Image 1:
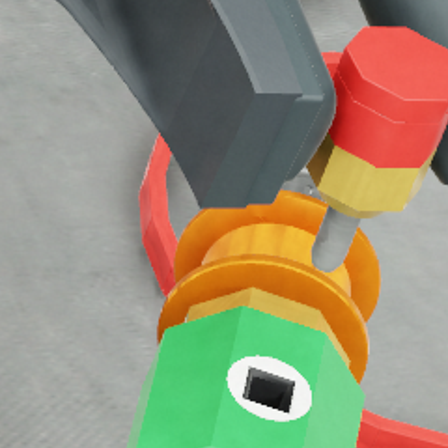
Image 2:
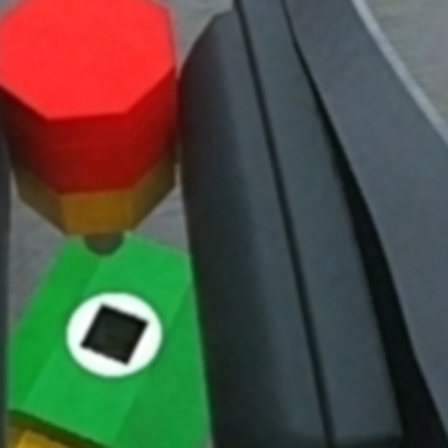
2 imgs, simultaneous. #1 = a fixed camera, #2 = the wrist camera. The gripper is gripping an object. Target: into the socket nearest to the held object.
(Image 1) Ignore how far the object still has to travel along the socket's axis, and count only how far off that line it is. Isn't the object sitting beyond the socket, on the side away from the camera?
Yes
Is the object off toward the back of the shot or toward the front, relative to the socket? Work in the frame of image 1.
Toward the back
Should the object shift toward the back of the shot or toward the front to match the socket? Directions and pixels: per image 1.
Toward the front
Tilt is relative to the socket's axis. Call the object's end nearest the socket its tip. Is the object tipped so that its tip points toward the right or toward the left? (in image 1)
Its tip points toward the right.
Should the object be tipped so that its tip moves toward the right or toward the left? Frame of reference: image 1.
Its tip should move toward the left.
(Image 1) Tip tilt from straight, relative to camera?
4° toward the camera.
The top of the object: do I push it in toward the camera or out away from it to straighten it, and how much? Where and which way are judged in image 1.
In toward the camera, 4 degrees
